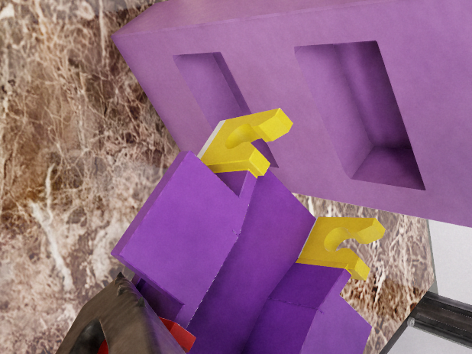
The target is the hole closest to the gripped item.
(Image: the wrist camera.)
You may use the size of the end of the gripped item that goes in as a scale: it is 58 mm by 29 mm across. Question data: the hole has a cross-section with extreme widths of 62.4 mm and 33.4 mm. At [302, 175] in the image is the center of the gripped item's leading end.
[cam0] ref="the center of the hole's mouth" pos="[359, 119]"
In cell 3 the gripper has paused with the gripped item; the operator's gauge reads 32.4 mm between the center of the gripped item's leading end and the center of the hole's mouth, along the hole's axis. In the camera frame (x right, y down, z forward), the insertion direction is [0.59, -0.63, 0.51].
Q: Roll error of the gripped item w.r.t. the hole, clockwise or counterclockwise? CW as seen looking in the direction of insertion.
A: counterclockwise

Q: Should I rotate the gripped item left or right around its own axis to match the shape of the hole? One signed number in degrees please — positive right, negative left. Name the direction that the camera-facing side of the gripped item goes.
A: +11

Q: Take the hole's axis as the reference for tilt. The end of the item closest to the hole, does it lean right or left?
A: It leans left.

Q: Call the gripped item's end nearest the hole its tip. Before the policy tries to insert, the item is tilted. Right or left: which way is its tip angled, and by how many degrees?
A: Left, 9 degrees

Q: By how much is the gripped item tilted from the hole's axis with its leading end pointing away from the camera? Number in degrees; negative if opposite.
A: -3

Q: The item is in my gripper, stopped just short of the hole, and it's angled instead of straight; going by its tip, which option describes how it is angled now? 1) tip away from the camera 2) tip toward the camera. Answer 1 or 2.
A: 2
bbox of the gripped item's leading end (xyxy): [218, 107, 386, 229]
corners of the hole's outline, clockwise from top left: [291, 46], [376, 40], [426, 190], [347, 178]
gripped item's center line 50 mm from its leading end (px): [229, 318]
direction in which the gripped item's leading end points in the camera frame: [0.46, -0.74, 0.48]
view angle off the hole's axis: 49°
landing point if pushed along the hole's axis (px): [350, 114]
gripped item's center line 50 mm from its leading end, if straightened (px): [206, 298]
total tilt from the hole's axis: 10°
